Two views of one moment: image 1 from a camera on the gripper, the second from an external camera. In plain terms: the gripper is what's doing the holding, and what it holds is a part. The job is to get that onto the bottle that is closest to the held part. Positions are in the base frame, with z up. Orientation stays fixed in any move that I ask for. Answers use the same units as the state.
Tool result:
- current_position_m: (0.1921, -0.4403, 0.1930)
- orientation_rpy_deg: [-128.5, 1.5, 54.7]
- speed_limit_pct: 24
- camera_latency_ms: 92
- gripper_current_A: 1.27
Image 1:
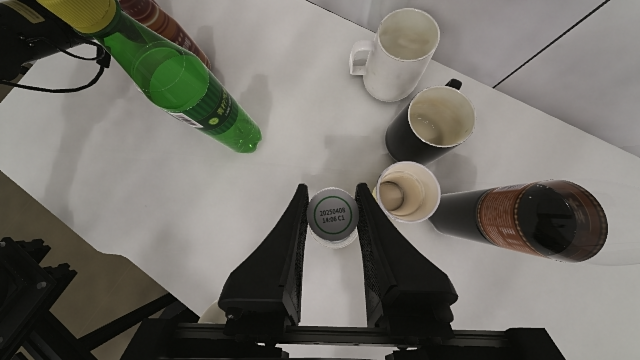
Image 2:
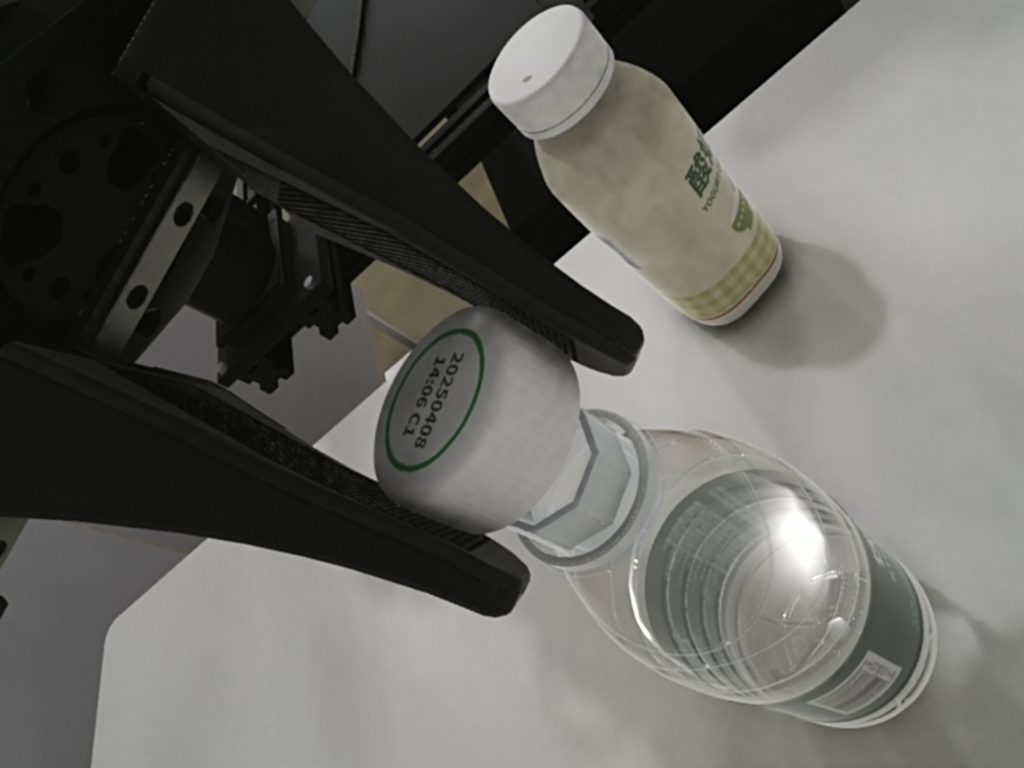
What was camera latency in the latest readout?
92 ms
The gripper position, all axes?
(0.1921, -0.4403, 0.1930)
